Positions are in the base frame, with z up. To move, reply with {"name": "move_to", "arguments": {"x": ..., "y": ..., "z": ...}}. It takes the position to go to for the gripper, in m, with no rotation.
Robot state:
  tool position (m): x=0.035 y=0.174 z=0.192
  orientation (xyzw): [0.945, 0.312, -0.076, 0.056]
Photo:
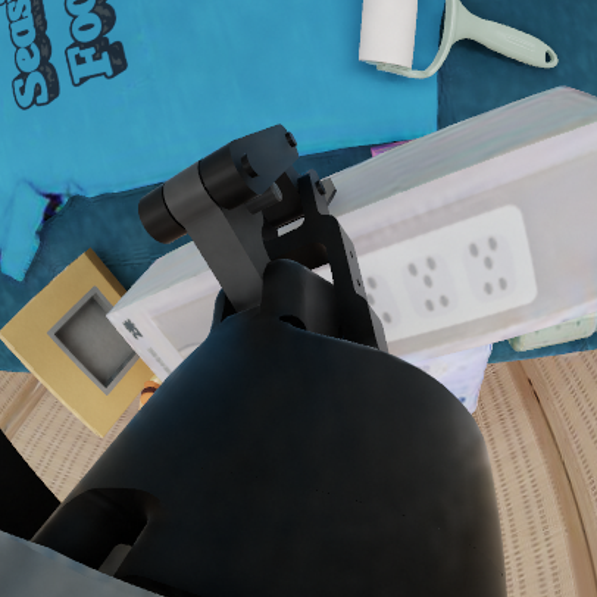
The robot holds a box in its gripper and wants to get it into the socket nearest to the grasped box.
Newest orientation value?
[0.945, 0.312, -0.076, 0.056]
